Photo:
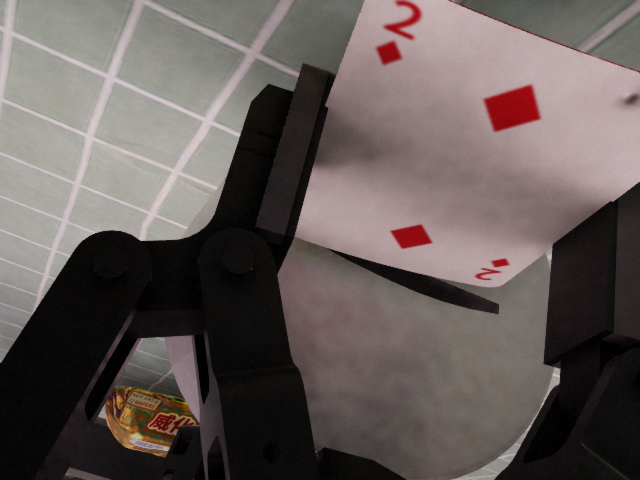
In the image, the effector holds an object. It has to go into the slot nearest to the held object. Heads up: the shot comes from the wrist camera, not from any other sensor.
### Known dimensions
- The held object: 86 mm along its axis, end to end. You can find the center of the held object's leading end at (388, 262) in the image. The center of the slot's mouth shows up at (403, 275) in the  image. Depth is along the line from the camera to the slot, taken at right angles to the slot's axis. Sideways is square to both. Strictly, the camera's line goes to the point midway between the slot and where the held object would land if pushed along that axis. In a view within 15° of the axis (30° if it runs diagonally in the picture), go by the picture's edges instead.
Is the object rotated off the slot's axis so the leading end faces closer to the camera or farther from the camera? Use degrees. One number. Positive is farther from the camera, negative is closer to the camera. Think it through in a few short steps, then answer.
Leading end at (388, 262)
50 mm back along its center line: (465, 164)
If it were straight, that would be at (520, 180)
The difference has a component of 32.2 px closer to the camera
At about 3.83 px/mm, that's 32.2 / 3.83 = 8.4 mm
Its back end leans asin(8.4 / 50) = 10° that way, so its leading end points farther from the camera
Answer: 10

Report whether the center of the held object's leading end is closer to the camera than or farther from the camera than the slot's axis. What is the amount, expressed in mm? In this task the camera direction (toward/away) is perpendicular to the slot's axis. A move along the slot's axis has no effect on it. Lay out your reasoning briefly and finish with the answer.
Leading end at (388, 262), slot at (403, 275)
Gap along the axis ≈ 8.8 mm
Pushed straight in, it lands at (371, 273)
Its miss has a component of 25.6 px closer to the camera
Scale that way ≈ 3.18 px/mm
Offset = 25.6 / 3.18 = 8.1 mm
Answer: 8.1 mm closer

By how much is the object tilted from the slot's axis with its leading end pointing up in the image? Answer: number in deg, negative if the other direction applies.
-9

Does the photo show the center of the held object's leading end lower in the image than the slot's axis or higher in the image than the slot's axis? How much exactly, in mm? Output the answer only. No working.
4.6 mm higher

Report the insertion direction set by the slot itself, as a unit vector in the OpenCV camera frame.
[-0.42, 0.34, 0.84]

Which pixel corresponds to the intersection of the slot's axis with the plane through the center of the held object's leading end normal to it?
(421, 265)
